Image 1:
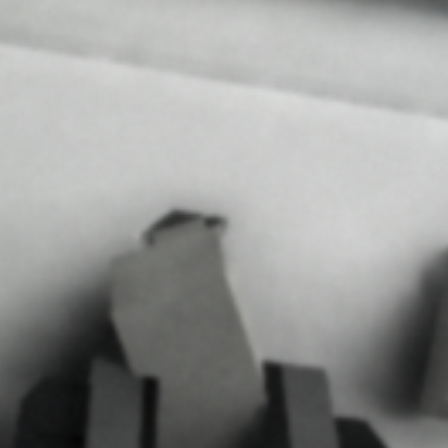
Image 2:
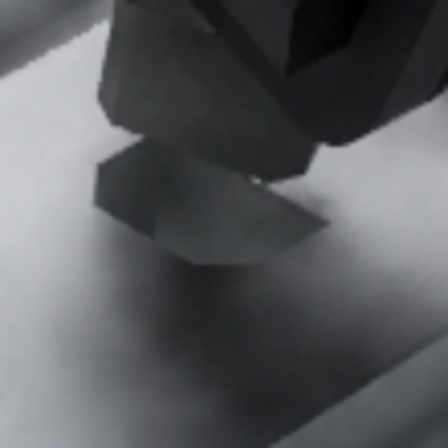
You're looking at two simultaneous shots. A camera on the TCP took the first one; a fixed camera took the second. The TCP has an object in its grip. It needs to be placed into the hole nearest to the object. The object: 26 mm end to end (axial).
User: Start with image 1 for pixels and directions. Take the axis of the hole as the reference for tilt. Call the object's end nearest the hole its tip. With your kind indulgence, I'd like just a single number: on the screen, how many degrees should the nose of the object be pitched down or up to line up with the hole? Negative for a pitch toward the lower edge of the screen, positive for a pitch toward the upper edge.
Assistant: -12.7°

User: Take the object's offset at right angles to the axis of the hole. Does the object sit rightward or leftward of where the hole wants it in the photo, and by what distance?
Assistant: Rightward, 2.2 mm

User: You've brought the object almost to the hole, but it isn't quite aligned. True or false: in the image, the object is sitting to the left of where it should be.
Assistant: False

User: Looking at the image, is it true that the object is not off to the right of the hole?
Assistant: No
